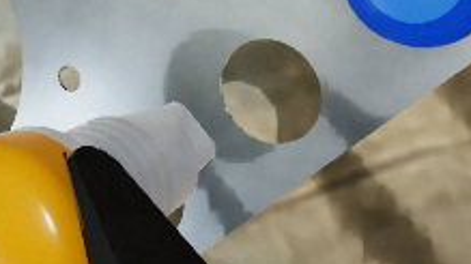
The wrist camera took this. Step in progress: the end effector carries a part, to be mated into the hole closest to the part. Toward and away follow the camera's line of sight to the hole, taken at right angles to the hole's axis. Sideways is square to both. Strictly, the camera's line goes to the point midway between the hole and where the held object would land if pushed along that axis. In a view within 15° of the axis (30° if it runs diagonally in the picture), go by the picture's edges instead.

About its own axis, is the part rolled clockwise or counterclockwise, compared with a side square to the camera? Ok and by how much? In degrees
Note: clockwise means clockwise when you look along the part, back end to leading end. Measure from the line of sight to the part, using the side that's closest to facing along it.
11° counterclockwise
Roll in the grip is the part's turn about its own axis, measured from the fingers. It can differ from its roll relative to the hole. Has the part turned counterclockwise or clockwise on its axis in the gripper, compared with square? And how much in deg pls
1° clockwise
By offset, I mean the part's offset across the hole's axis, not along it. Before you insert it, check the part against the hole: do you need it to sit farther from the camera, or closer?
Closer
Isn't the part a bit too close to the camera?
No
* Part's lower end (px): [178, 145]
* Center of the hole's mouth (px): [269, 91]
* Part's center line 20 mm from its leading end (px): [115, 179]
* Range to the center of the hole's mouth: 19.0 cm
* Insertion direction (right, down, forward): [0.57, -0.15, 0.81]
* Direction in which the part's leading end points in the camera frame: [0.58, -0.14, 0.80]
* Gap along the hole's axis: 30.3 mm
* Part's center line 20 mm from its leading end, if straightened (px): [117, 181]
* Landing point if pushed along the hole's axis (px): [249, 102]
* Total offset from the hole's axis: 5.0 mm
